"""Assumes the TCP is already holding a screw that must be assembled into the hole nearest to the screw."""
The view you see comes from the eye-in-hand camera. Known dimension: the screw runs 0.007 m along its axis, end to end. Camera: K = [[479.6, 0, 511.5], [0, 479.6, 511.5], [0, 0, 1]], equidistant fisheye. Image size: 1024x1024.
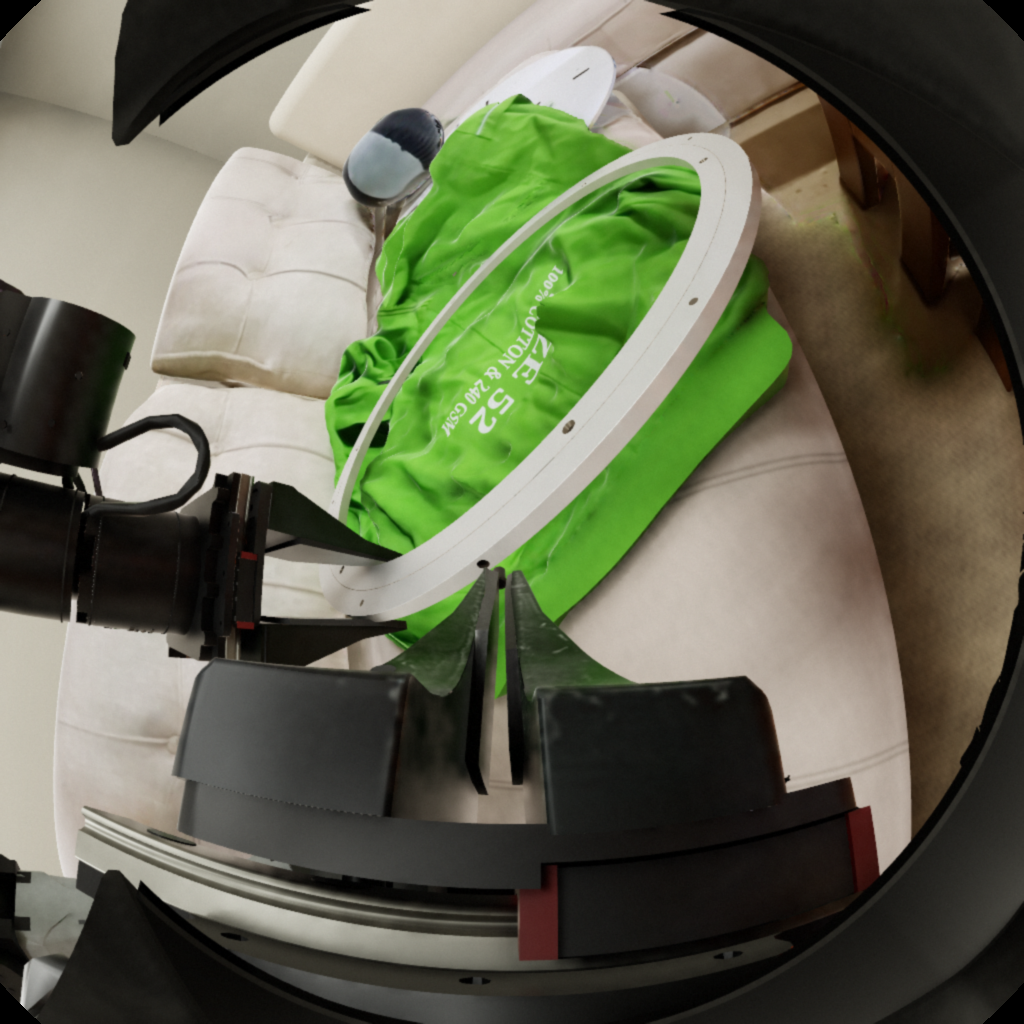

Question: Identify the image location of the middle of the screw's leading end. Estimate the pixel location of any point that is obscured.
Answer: [499, 571]

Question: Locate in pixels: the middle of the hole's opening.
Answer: [483, 564]

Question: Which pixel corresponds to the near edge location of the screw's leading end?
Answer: [499, 566]

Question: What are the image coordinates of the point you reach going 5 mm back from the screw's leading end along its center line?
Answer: [499, 580]

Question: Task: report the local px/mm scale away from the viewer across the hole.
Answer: 1.9

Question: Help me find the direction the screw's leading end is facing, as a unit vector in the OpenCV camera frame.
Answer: [-0.05, -0.49, 0.87]

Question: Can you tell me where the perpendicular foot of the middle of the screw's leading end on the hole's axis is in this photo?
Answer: [483, 576]

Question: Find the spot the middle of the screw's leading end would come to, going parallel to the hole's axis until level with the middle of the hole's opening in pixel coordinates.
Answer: [498, 558]

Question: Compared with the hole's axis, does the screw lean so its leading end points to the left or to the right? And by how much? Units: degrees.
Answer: left, 0.4°

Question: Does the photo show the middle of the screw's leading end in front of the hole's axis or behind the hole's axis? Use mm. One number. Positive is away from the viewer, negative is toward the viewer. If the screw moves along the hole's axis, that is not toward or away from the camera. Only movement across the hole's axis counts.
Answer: -2.6

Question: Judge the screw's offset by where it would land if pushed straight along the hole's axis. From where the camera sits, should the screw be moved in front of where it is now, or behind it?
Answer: behind

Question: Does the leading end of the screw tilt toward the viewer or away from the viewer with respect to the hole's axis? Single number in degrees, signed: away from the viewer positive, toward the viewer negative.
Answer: 13.9

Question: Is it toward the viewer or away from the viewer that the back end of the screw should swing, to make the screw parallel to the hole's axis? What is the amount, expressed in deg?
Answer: away, 13.9°
